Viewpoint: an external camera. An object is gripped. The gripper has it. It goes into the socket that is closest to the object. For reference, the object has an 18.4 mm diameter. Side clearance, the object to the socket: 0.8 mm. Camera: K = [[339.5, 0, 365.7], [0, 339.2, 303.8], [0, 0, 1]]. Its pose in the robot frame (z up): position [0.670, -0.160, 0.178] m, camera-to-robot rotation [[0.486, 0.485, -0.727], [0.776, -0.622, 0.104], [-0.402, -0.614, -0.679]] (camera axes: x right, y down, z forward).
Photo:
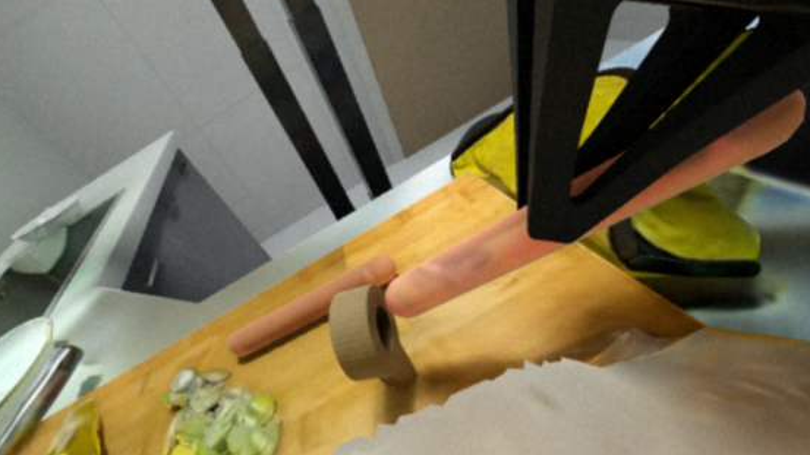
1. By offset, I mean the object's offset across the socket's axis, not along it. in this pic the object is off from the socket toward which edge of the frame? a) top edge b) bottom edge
a
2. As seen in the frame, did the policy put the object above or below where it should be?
Above
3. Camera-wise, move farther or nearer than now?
Nearer
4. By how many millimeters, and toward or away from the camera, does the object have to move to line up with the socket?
7.5 mm toward the camera.
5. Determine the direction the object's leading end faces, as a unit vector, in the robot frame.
[-0.53, -0.81, -0.27]
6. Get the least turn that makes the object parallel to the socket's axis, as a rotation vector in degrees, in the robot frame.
[-13, 9, -2]
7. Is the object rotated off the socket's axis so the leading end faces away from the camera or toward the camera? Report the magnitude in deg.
11° away
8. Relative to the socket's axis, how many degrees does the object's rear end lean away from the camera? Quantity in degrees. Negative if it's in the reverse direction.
-11
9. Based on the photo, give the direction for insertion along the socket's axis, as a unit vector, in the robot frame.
[-0.57, -0.82, 0.00]
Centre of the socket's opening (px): (385,328)
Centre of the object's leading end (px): (388,305)
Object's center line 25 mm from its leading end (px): (438,280)
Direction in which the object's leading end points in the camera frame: [-0.77, 0.41, 0.48]
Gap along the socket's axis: 1.8 mm
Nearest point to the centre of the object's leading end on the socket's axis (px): (389,327)
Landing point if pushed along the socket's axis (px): (385,306)
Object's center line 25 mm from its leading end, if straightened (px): (445,292)
